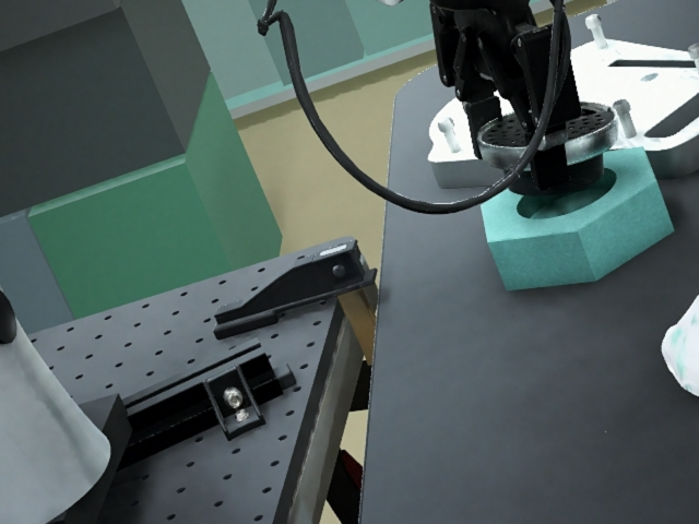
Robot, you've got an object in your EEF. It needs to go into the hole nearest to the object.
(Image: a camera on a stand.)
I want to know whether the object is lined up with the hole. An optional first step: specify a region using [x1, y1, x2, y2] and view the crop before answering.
[440, 40, 650, 250]
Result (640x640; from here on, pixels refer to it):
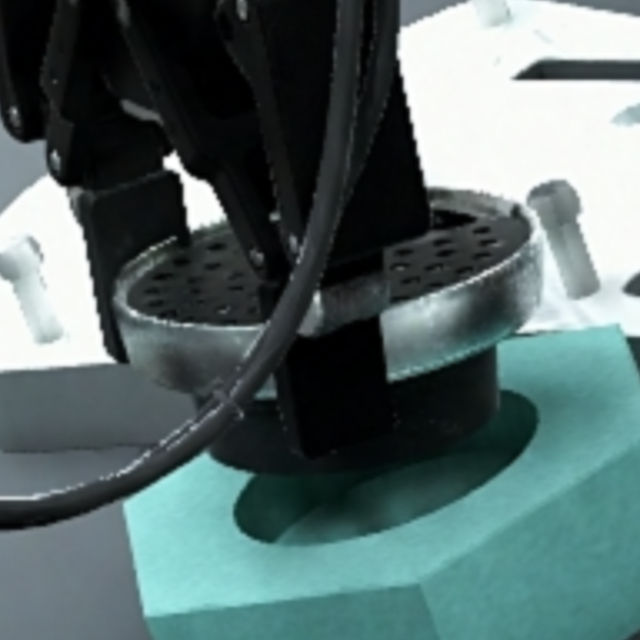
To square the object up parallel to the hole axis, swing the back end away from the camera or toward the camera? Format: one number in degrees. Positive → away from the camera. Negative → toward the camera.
-3.6
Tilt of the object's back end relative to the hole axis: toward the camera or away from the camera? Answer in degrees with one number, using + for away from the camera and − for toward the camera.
+3.6
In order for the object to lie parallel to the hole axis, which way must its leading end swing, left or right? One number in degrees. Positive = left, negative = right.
-10.5
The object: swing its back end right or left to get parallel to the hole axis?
Left
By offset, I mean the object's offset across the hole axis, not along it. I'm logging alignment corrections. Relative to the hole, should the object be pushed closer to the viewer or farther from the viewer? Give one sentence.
It should be pushed closer to the viewer.
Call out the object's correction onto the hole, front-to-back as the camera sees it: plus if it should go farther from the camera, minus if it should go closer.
-6.8 mm
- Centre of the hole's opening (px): [384, 465]
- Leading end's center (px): [352, 424]
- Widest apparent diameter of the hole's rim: 320 px
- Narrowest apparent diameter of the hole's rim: 120 px
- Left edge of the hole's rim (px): [231, 522]
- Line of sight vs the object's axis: 72.5°
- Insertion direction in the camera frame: [0.36, 0.86, 0.37]
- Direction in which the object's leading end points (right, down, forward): [0.18, 0.93, 0.32]
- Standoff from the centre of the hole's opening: 8.4 mm
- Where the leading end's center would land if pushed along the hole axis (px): [365, 459]
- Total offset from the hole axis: 7.5 mm
